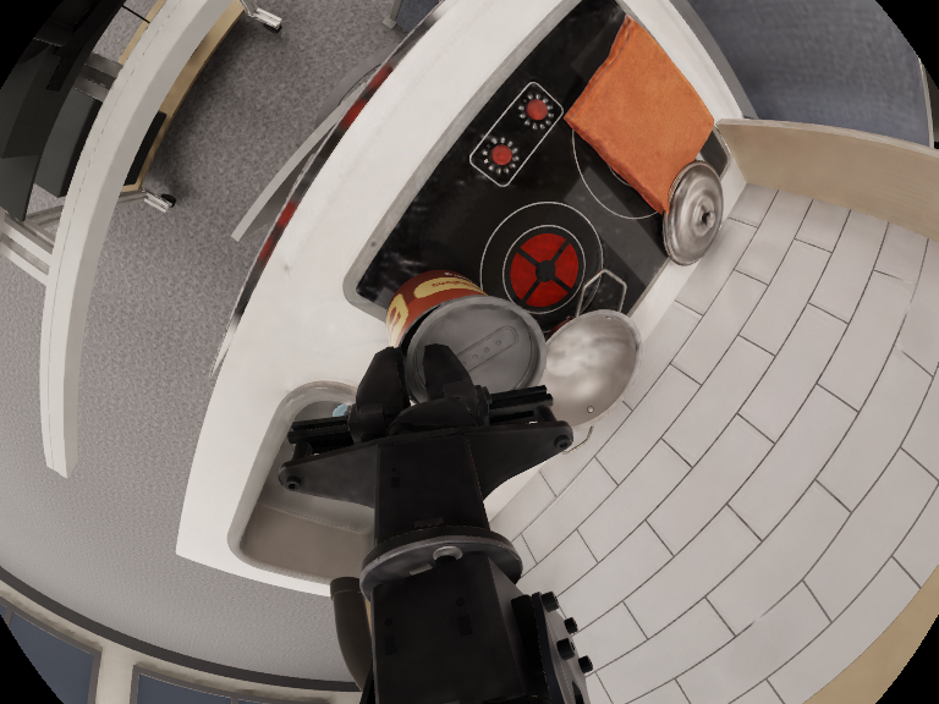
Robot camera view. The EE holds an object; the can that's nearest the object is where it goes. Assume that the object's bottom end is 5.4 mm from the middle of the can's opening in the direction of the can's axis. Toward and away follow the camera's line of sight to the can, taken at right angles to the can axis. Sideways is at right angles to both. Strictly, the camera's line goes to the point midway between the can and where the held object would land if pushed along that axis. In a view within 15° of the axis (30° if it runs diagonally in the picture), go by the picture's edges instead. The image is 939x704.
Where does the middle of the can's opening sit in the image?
(461, 360)
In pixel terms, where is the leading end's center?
(474, 355)
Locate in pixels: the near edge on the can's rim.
(429, 310)
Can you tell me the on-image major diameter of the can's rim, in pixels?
126 px
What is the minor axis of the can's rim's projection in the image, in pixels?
107 px
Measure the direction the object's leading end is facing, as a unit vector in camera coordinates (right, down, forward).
[-0.17, -0.46, 0.87]
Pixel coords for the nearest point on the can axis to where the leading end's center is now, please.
(464, 365)
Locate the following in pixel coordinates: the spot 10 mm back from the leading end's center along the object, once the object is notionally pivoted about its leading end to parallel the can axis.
(481, 365)
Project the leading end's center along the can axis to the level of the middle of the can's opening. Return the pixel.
(471, 350)
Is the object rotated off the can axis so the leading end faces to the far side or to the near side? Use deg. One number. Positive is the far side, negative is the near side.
4
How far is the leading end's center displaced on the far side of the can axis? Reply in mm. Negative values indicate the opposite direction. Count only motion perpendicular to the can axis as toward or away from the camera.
-2
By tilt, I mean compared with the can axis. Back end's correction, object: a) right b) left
a
